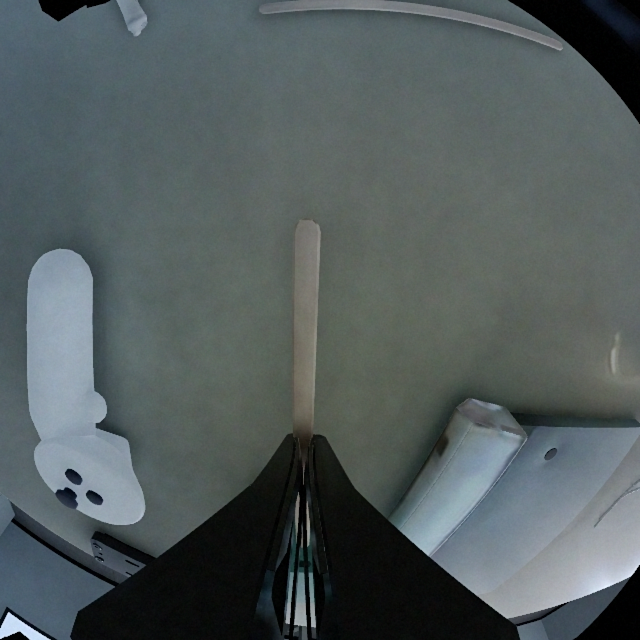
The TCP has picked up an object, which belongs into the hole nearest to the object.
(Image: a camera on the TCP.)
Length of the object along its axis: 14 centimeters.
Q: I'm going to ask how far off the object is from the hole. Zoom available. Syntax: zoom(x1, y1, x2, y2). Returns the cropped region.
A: zoom(240, 520, 340, 620)
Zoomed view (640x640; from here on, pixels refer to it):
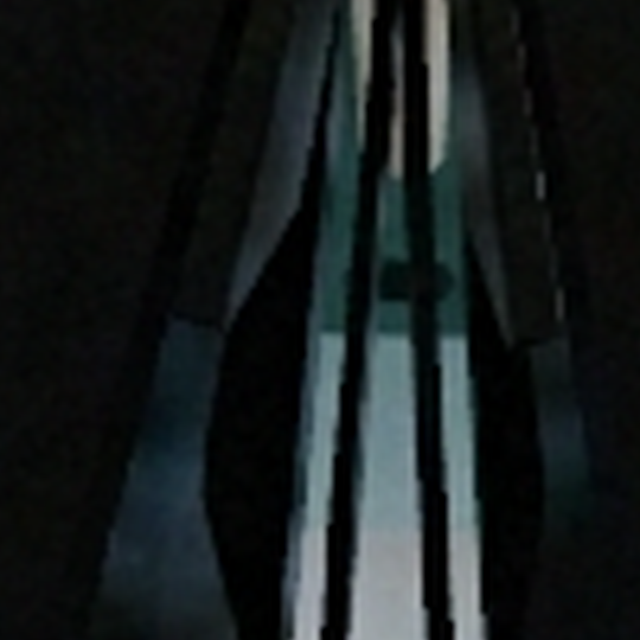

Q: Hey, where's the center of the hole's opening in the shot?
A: [398, 280]

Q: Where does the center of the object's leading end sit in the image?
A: [401, 171]

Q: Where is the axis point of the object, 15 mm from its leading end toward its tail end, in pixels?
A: [401, 83]

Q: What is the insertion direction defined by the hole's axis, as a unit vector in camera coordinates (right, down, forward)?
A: [-0.04, 0.94, 0.35]

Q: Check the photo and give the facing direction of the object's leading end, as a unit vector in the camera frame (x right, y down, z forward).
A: [-0.04, 0.91, 0.41]

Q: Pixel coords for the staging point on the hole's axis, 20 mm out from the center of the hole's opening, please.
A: [399, 160]

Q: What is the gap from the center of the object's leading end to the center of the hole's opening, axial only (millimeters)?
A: 9.1 mm

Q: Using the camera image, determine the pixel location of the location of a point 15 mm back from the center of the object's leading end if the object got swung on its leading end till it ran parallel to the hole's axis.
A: [403, 70]

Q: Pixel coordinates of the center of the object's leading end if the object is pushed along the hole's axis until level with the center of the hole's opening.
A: [401, 224]

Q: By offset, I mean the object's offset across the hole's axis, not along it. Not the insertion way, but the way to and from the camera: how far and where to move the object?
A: 5.2 mm closer to the camera

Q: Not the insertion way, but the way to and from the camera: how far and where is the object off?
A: 5.2 mm too far from the camera

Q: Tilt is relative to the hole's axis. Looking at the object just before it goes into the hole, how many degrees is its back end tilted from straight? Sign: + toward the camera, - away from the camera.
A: +4°

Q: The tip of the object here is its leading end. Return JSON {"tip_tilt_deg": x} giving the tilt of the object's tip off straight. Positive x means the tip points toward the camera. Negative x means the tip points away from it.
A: {"tip_tilt_deg": -4}

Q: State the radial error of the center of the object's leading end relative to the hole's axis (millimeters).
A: 5.2 mm
